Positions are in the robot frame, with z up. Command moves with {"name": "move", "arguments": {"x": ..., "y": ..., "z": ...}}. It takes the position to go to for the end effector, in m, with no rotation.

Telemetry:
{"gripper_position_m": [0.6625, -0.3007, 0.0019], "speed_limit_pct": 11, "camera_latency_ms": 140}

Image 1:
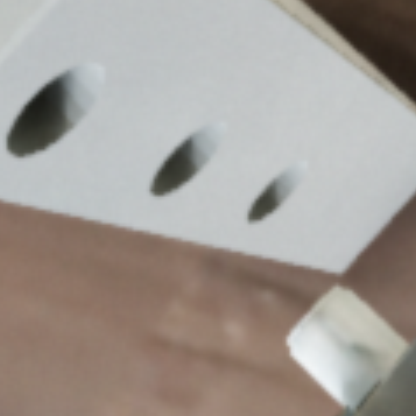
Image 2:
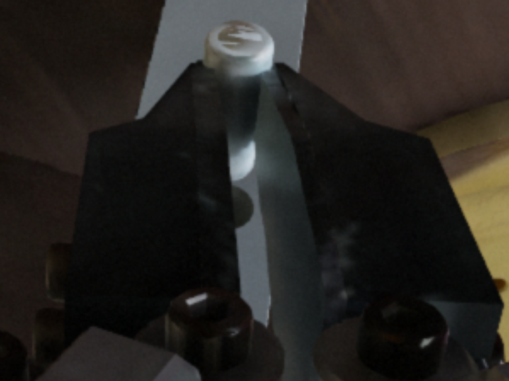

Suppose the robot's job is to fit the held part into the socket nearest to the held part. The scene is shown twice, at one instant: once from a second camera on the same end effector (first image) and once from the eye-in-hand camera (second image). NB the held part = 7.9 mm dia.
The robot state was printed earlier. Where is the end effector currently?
[0.6625, -0.3007, 0.0019]
